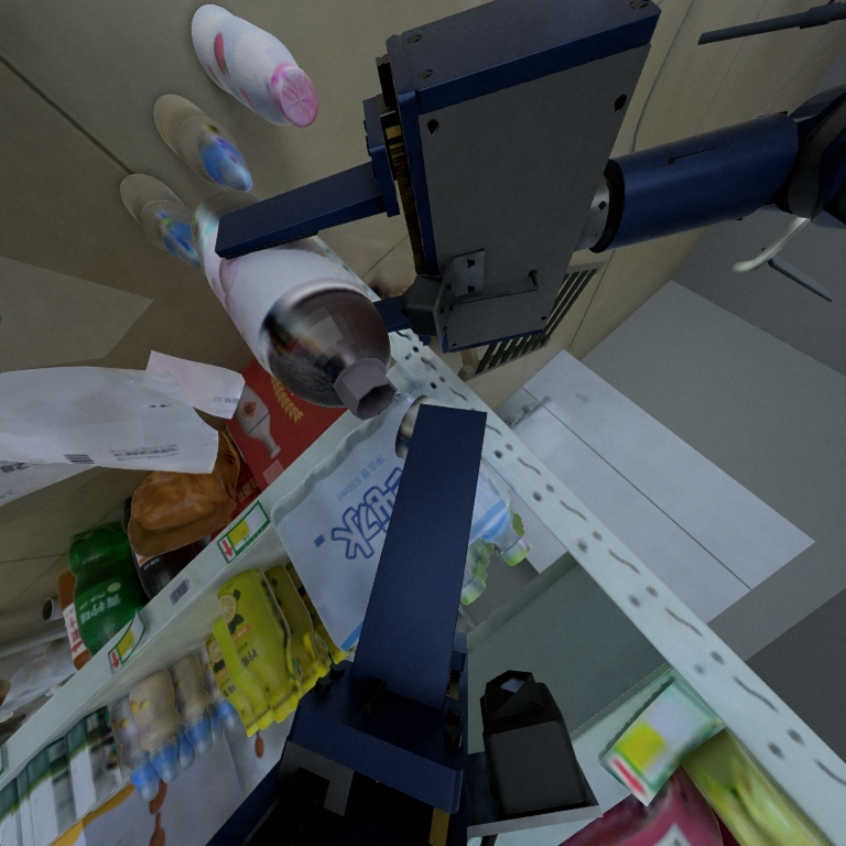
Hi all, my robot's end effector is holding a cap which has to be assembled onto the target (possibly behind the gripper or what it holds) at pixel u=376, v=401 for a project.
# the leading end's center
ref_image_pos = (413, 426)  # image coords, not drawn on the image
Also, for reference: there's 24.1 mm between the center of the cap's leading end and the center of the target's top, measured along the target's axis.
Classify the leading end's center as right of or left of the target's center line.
Right
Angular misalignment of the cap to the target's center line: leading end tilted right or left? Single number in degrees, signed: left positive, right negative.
24
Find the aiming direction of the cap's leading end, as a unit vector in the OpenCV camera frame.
[-0.87, -0.37, 0.33]
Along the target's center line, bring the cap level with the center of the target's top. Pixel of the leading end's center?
(384, 393)
